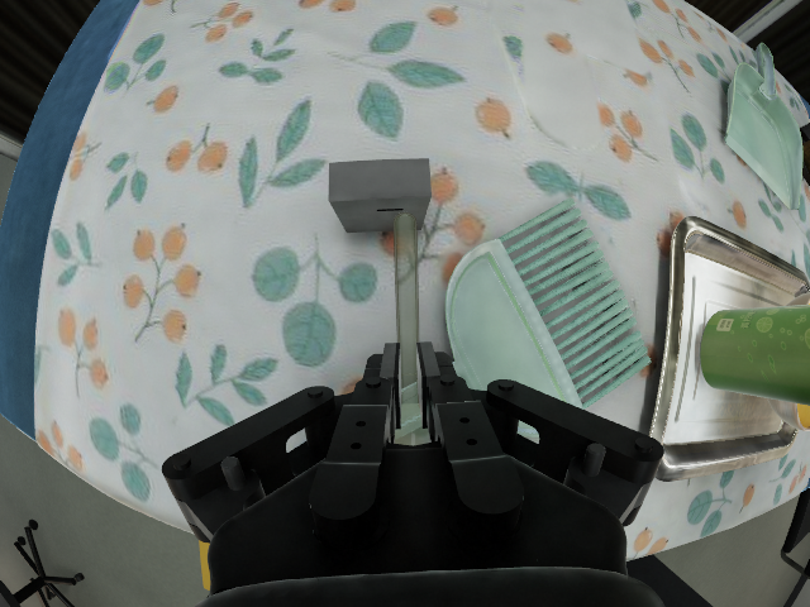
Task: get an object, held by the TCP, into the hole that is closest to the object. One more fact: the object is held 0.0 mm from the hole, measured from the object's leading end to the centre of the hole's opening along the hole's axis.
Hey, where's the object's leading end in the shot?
[404, 212]
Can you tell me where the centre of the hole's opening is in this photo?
[389, 209]
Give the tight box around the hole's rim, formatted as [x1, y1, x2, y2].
[376, 208, 403, 211]
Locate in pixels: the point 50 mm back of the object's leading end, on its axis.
[407, 322]
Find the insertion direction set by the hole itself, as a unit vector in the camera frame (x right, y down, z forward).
[-0.04, -1.00, 0.04]
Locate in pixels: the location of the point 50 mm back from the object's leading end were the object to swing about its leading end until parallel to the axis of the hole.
[409, 322]
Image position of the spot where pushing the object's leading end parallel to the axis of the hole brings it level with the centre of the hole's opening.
[404, 212]
